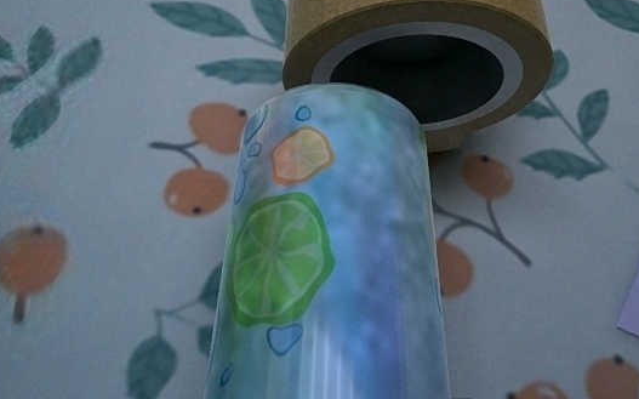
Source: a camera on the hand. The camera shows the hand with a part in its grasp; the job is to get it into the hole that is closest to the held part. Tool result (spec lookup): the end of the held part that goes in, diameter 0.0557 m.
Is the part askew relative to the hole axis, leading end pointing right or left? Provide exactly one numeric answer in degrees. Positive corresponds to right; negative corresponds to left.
0
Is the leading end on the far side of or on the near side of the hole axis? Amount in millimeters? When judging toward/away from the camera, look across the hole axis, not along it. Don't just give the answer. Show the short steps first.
Leading end at [334, 131], hole at [415, 85]
Gap along the axis ≈ 17.2 mm
Pushed straight in, it lands at [335, 83]
Its miss has a component of 4.3 px to the near side
Scale that way ≈ 1.57 px/mm
Offset = 4.3 / 1.57 = 2.7 mm
=> near side, 2.7 mm
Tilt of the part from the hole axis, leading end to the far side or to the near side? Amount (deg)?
far side, 8 deg
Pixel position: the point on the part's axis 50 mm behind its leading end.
[330, 292]
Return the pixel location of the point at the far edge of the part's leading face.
[340, 172]
